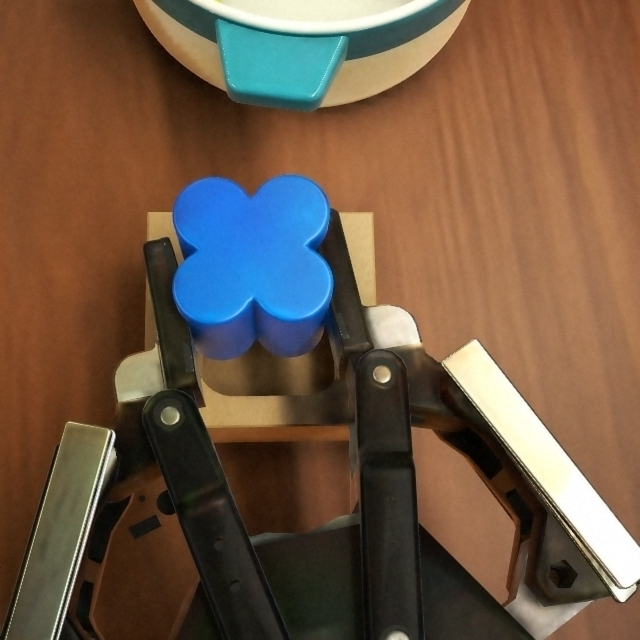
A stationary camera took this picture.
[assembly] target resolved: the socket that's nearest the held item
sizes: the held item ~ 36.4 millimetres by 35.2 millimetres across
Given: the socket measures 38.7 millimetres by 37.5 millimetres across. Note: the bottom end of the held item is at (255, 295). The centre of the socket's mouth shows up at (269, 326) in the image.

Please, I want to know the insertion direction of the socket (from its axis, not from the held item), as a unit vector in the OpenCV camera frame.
[-0.06, 0.22, 0.97]

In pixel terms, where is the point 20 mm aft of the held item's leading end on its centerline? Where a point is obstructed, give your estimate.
(254, 273)

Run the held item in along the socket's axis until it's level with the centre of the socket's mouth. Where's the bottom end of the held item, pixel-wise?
(255, 299)

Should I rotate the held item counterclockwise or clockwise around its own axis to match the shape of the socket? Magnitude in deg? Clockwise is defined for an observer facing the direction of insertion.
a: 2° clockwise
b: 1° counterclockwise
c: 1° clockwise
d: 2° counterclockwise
a

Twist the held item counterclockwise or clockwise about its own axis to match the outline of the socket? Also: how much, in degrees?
clockwise, 2°

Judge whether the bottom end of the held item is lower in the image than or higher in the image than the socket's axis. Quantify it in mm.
higher, 8 mm

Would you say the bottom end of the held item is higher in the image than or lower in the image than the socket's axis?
higher

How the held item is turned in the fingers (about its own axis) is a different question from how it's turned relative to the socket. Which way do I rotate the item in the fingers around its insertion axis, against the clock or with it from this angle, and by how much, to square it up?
Against the clock, 9°

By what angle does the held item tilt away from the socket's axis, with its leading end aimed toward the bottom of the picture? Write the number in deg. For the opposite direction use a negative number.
+1

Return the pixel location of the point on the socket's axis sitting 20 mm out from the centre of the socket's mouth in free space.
(270, 309)
